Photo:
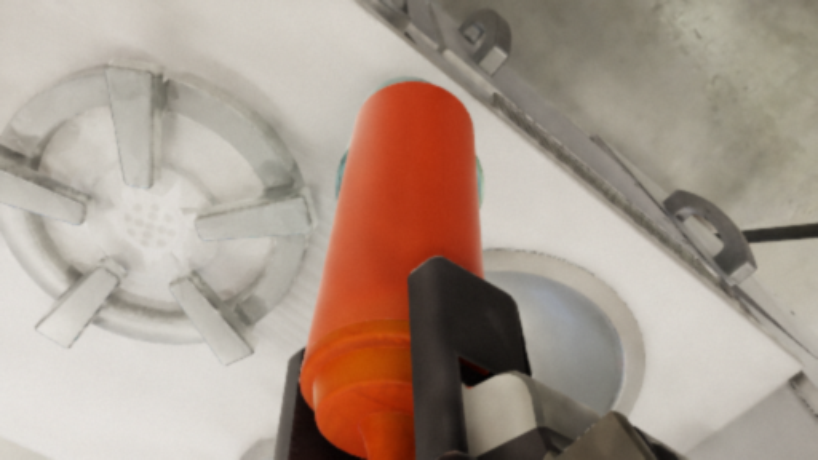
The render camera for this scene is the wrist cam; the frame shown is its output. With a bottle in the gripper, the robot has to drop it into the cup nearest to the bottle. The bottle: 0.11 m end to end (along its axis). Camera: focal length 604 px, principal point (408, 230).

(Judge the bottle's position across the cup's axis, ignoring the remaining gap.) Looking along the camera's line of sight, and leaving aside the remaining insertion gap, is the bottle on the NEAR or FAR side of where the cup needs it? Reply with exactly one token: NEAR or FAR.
NEAR
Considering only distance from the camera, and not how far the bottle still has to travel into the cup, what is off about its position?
It is too close to the camera
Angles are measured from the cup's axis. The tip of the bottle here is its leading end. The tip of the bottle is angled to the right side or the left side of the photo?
It is angled to the right side.
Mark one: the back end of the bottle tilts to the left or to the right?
left
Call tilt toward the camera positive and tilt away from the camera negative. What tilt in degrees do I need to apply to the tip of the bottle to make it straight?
-14°
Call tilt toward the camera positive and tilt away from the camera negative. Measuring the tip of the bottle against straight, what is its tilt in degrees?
+14°
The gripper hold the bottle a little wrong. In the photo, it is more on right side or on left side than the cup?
Right side
